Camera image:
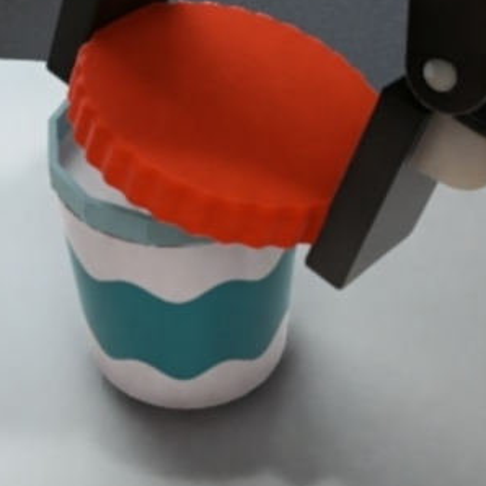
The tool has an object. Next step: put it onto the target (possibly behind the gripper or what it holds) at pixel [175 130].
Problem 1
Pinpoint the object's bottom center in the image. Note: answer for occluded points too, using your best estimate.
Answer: (223, 134)

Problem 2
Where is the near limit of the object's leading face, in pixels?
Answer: (231, 249)

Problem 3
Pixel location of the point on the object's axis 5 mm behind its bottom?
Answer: (232, 111)

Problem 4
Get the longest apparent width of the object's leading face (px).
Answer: 327

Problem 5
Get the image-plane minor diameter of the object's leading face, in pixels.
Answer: 199

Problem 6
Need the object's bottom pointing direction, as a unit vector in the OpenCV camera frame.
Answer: [-0.20, 0.75, 0.63]

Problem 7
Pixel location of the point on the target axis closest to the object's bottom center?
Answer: (171, 74)

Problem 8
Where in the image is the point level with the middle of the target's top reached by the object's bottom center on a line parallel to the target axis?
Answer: (225, 192)

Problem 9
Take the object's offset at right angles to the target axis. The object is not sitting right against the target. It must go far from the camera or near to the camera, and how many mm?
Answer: Far from the camera, by 16.4 mm.

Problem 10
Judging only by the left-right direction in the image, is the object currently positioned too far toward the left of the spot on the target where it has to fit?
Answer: No

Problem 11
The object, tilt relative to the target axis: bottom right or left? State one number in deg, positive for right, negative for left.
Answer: -17

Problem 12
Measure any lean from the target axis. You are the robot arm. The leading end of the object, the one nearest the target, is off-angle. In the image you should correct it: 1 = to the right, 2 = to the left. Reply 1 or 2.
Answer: 1
